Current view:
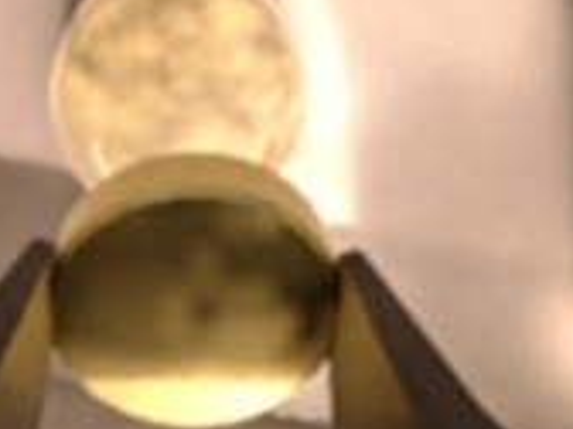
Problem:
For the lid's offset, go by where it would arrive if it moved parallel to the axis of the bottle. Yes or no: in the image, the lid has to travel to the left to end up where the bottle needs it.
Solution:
Yes
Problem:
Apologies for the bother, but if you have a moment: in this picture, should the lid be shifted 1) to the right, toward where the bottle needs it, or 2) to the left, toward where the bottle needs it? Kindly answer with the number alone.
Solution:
2
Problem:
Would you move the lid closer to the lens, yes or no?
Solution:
Yes
